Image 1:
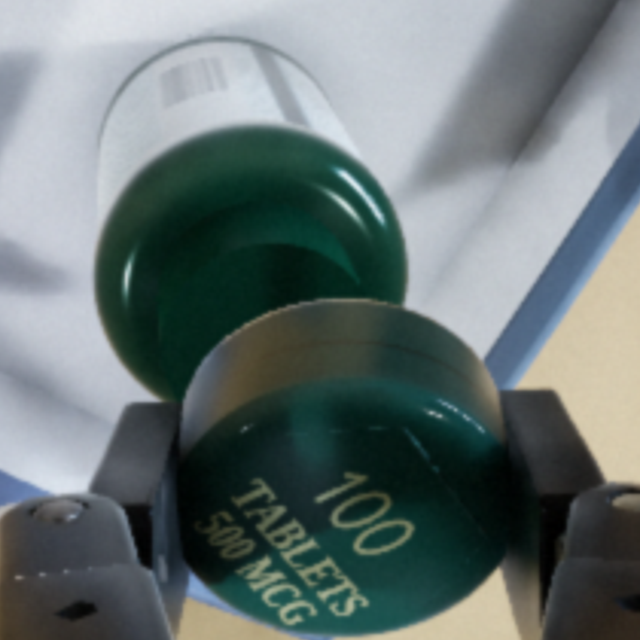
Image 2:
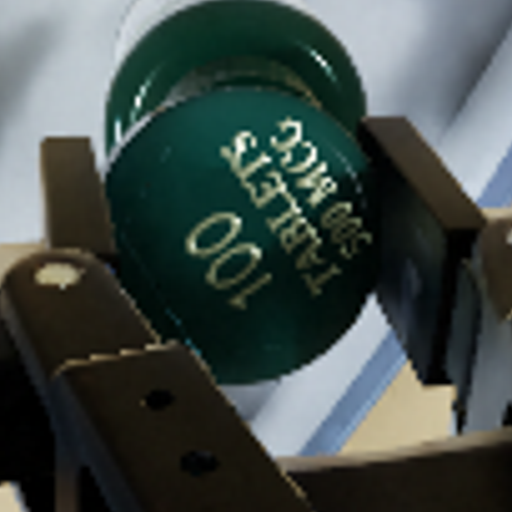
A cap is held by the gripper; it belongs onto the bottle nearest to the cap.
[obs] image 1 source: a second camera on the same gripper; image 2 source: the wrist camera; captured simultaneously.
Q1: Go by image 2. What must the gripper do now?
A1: Swing the cap's rear end 9° left and 11° away from the camera, pivoting on its leading end. Move the cap 5.9 mm right. Then push it straight on.
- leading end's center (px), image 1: (340, 427)
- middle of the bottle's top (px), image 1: (269, 346)
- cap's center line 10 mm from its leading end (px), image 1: (343, 481)
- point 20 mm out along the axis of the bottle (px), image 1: (285, 406)
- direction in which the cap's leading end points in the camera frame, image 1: [0.01, -0.62, 0.78]
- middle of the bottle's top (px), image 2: (247, 167)
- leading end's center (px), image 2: (221, 227)
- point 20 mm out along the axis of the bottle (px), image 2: (257, 202)
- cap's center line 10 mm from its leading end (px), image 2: (233, 233)
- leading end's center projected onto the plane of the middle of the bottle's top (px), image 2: (212, 173)
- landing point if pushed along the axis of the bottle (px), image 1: (310, 337)
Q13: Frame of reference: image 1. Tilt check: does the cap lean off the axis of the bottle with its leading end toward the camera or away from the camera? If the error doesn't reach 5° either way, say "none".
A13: toward
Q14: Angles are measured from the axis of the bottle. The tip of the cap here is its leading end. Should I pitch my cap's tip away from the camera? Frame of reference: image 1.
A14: Yes.
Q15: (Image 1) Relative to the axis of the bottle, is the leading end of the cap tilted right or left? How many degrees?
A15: right, 9°
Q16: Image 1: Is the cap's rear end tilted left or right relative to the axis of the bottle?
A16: left
